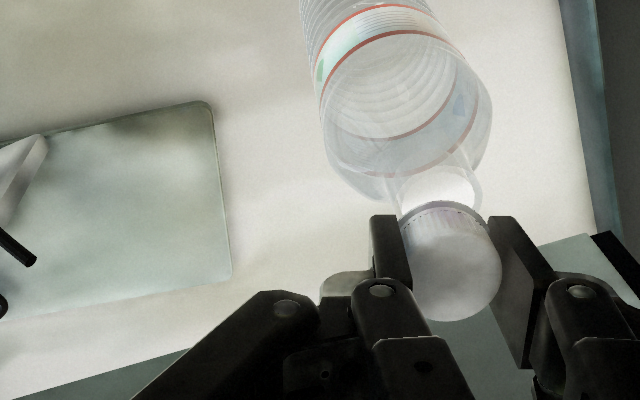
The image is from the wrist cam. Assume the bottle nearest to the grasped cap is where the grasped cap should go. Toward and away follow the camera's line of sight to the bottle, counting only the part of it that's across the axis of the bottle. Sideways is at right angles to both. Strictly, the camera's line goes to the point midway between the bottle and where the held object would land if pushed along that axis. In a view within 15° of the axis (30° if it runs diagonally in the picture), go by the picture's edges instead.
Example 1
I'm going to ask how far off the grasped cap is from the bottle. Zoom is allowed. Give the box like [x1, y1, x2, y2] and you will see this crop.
[250, 90, 510, 350]
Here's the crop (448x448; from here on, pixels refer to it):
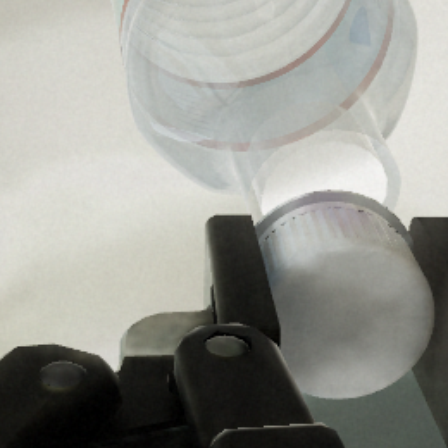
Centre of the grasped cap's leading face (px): (325, 271)
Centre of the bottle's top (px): (324, 195)
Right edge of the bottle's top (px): (385, 171)
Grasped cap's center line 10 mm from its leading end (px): (336, 302)
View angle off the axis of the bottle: 39 degrees
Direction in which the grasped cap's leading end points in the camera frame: [0.00, -0.38, 0.92]
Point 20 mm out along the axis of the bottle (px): (354, 268)
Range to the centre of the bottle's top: 19.6 cm
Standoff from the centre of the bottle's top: 25.2 mm
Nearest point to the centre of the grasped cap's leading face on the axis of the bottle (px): (363, 289)
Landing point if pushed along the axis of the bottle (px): (289, 177)
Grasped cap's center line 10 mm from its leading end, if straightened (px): (342, 315)
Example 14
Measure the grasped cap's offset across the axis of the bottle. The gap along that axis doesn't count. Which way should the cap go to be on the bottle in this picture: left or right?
right
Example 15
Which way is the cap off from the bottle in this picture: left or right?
left
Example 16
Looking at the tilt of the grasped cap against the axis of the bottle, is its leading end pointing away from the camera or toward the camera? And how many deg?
14 degrees away
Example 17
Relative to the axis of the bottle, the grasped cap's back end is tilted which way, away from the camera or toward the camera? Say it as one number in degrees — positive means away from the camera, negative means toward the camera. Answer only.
-14
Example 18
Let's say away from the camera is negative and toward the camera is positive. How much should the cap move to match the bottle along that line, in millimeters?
-6.3 mm
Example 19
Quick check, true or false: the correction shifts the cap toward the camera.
False
